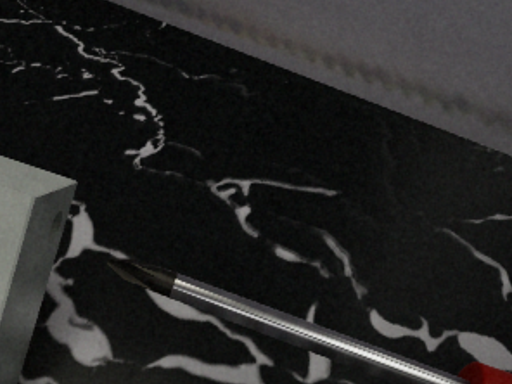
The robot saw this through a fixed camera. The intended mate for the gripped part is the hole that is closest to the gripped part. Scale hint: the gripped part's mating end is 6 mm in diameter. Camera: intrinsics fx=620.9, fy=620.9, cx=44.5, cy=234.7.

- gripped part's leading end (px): (108, 261)
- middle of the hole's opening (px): (55, 227)
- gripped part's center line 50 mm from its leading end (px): (325, 342)
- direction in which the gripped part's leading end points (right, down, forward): [-0.91, -0.34, 0.25]
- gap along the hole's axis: 13.9 mm
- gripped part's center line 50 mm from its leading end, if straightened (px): (325, 340)
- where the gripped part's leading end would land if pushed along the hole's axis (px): (54, 241)
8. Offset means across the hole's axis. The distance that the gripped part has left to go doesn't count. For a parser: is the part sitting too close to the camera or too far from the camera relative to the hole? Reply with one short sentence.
It is too far from the camera.
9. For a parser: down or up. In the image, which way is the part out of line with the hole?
down
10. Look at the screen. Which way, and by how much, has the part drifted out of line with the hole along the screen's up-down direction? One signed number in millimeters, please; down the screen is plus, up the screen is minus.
+3.2 mm
